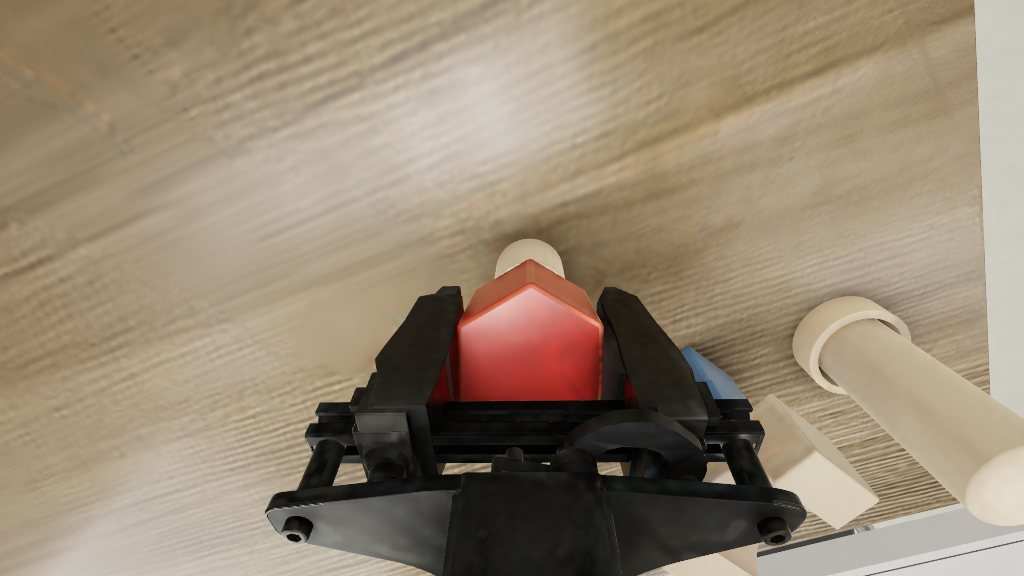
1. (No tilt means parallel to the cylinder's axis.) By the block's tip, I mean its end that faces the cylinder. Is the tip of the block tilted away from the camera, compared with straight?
Yes
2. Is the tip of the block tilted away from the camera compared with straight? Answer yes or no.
yes
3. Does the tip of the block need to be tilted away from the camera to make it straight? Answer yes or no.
no
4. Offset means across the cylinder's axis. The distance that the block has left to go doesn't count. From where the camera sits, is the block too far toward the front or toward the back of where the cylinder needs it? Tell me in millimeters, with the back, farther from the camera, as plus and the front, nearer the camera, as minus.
+1.5 mm
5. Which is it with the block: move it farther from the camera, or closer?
Move it closer to the camera, 1.5 mm.
